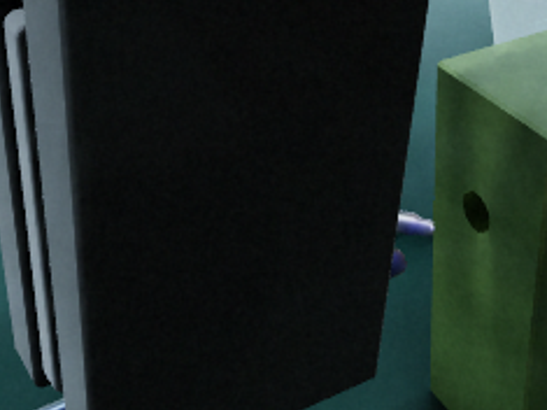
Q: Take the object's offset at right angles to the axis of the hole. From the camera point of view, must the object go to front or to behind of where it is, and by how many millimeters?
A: To front, 0.9 mm

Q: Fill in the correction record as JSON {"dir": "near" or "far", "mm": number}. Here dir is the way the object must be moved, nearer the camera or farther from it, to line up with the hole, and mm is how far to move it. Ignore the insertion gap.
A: {"dir": "near", "mm": 0.9}

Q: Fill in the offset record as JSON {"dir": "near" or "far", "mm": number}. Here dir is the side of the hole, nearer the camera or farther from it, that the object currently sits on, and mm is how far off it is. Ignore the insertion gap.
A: {"dir": "far", "mm": 0.9}

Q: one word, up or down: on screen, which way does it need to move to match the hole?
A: up

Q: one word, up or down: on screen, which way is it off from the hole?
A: down

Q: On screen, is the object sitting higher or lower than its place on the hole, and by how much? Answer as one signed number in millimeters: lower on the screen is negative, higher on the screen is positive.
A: -1.8 mm
